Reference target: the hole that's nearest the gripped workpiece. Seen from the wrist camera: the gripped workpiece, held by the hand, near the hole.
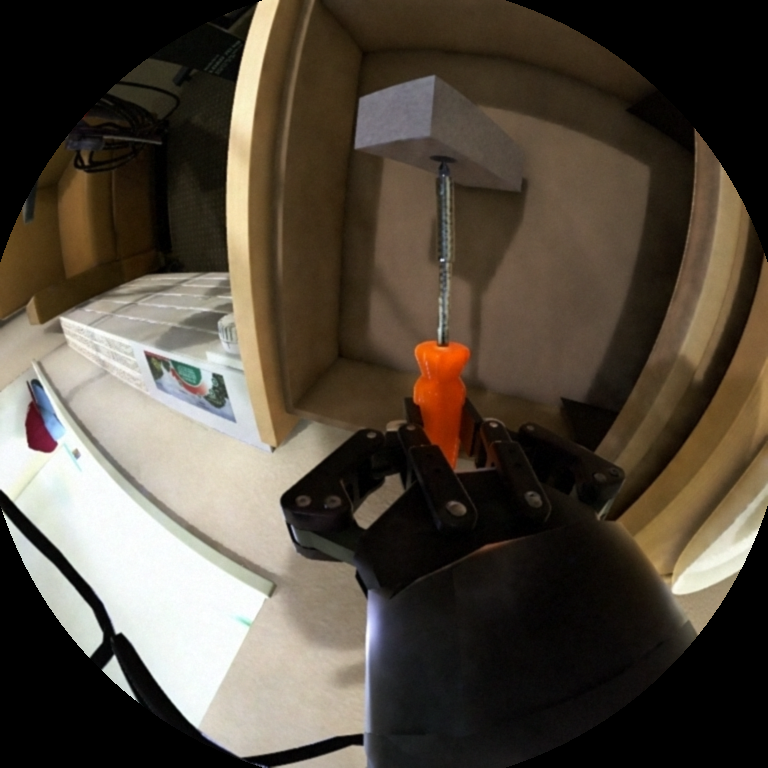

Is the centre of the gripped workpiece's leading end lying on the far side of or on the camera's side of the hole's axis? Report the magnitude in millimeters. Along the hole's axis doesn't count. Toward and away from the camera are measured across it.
Can't tell exactly from this view: somewhere between 2.0 mm to the camera's side and 8.0 mm to the far side. A closer look or another angle would help.
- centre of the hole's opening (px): (443,159)
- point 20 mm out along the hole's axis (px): (439,193)
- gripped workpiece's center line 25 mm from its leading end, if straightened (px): (439,203)
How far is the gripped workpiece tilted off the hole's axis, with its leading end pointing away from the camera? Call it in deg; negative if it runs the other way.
10
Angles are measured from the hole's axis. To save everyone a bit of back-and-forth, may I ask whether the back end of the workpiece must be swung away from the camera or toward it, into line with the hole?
Away
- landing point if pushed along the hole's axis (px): (443,160)
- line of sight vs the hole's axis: 75°
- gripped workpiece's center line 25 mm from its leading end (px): (445,202)
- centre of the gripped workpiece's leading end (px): (443,161)
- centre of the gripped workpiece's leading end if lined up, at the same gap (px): (443,159)
